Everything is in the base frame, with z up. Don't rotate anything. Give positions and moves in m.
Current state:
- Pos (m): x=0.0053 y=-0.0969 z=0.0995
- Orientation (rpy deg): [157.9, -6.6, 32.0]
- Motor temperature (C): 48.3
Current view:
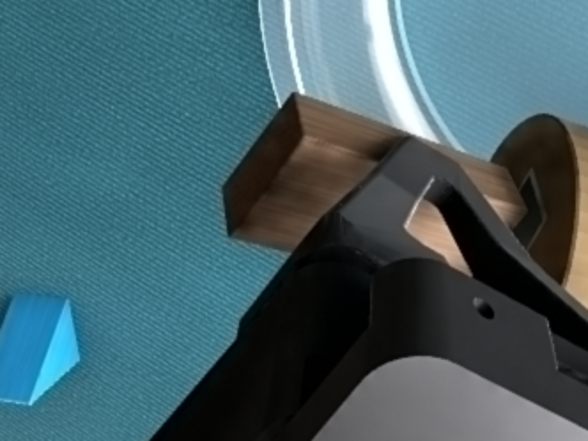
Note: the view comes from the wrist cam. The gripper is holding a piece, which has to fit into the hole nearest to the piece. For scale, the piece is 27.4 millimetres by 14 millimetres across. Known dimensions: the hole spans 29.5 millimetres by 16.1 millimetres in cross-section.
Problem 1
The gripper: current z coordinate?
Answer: 0.0995 m
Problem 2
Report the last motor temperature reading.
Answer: 48.3 C
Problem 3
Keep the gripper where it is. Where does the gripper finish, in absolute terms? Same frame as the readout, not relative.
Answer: x=0.0053 y=-0.0969 z=0.0995
